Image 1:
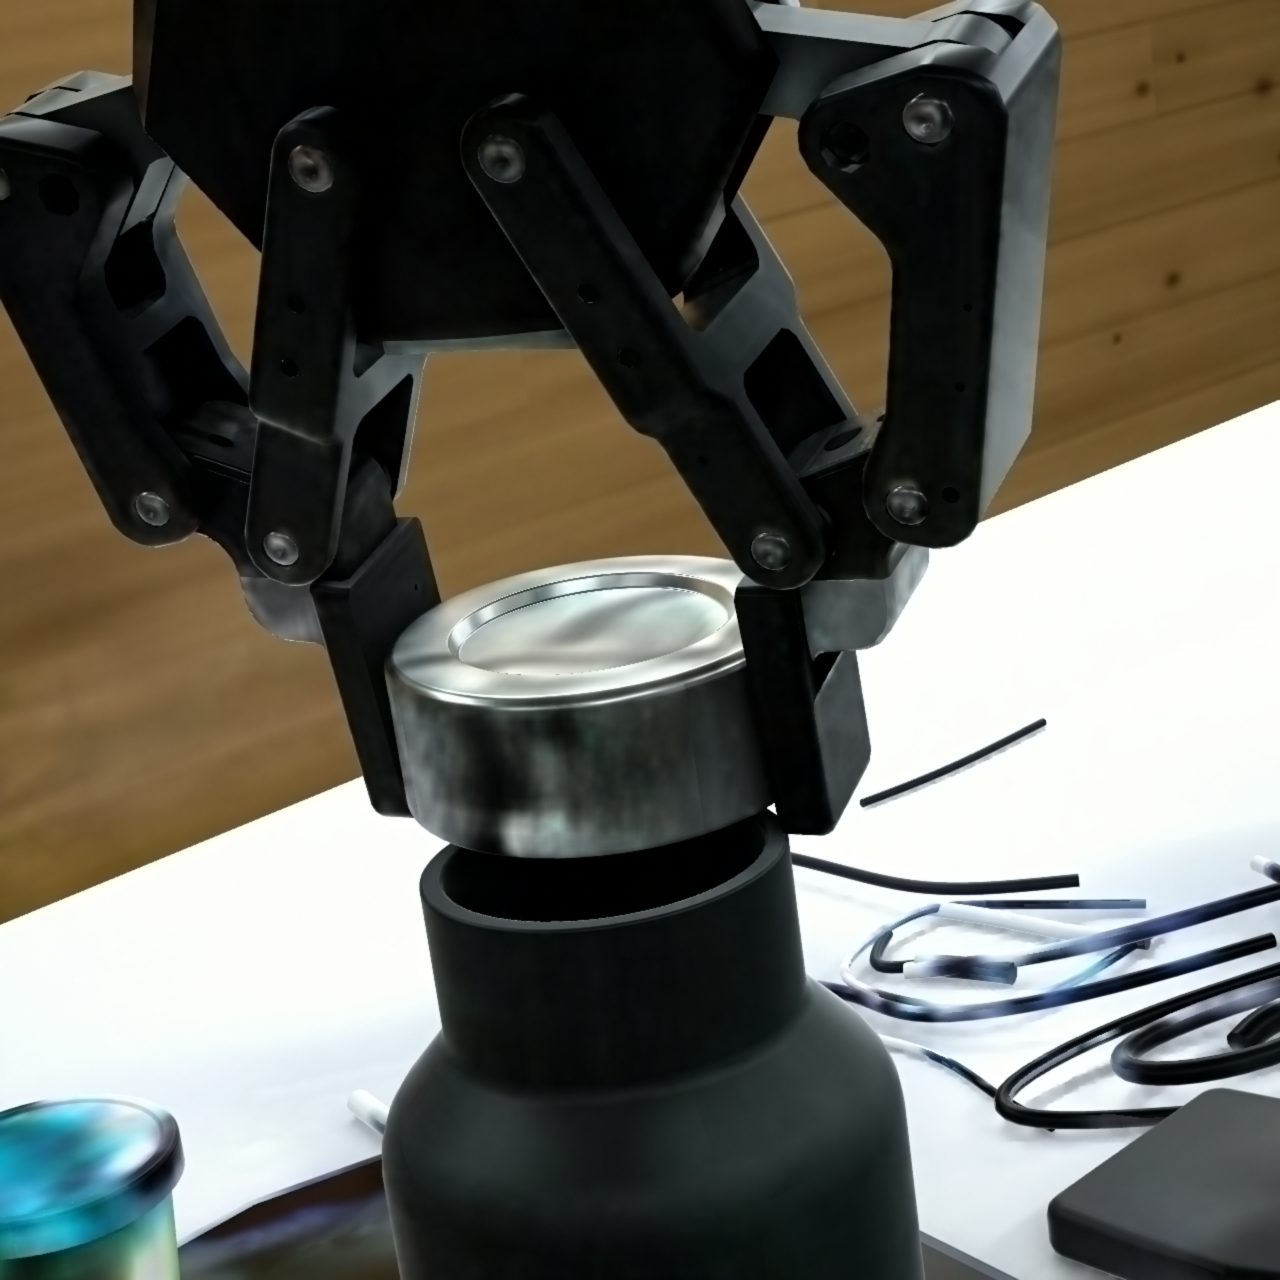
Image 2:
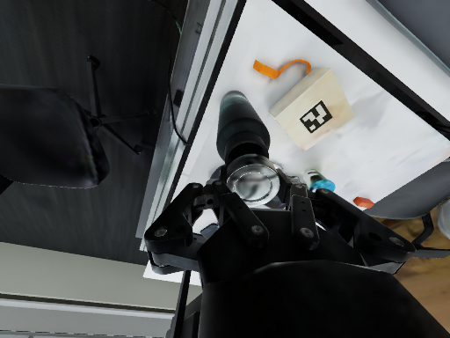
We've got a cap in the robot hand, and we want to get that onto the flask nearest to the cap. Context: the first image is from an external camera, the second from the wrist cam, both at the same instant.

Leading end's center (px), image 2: (250, 175)
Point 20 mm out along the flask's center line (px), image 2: (249, 171)
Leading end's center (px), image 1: (613, 771)
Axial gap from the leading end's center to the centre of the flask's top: 5.0 mm
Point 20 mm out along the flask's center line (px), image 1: (582, 709)
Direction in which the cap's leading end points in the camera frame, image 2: [0.01, -0.54, 0.84]
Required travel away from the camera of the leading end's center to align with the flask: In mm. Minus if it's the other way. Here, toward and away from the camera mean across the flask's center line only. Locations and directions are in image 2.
-17.9
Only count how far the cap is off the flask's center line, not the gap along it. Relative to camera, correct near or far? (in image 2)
Near
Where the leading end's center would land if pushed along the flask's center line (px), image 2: (249, 173)
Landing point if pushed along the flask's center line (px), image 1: (618, 805)
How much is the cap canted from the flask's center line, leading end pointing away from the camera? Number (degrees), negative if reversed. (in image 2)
3
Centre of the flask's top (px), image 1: (603, 854)
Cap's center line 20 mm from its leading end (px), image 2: (252, 187)
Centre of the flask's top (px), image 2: (246, 160)
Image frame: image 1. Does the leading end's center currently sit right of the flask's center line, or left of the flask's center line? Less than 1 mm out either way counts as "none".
Right
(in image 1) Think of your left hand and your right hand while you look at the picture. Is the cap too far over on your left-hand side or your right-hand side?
It's too far over on the right-hand side.
